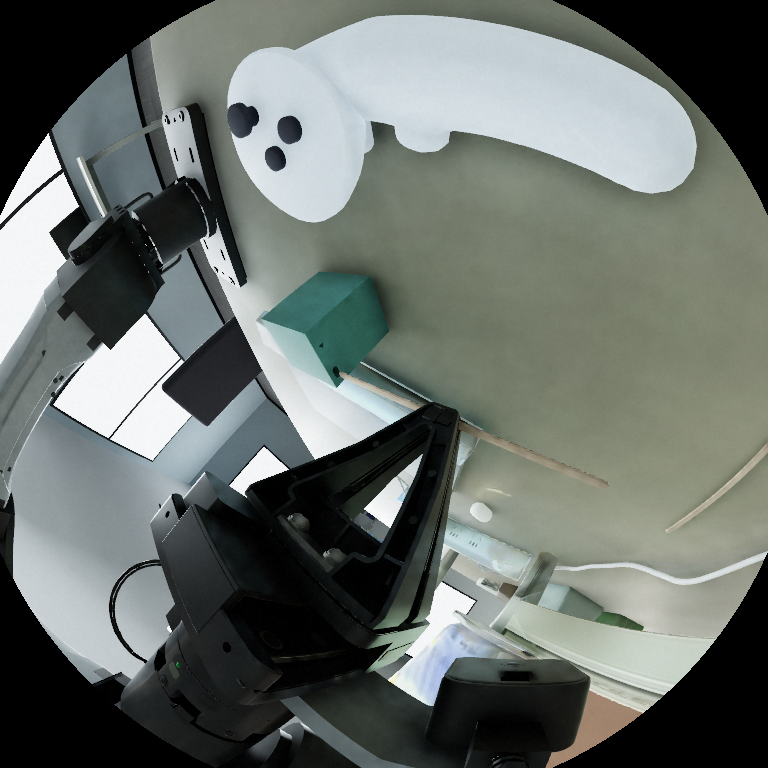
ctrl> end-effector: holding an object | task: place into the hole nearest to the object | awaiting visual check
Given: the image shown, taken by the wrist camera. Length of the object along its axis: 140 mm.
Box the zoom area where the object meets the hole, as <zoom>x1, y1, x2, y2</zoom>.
<zoom>300, 320, 400, 420</zoom>
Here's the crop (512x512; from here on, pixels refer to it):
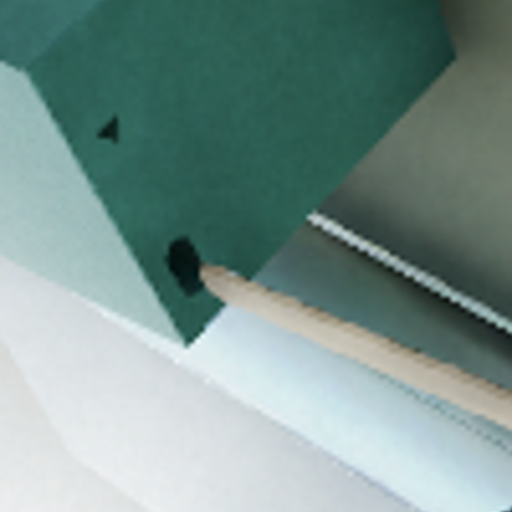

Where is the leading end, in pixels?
(205, 276)

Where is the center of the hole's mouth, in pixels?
(186, 267)

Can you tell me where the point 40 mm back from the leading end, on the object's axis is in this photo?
(468, 389)

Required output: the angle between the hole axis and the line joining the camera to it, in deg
46.6°

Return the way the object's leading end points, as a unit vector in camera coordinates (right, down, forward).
[-0.71, -0.28, 0.65]

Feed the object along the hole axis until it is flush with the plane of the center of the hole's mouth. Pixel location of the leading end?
(186, 268)

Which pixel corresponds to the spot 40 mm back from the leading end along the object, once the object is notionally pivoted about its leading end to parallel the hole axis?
(492, 404)

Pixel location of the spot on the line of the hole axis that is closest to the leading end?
(205, 275)

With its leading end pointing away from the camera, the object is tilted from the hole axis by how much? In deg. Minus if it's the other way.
6.7

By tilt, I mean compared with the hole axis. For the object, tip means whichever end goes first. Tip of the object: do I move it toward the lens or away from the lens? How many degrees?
Toward the lens, 6.7°
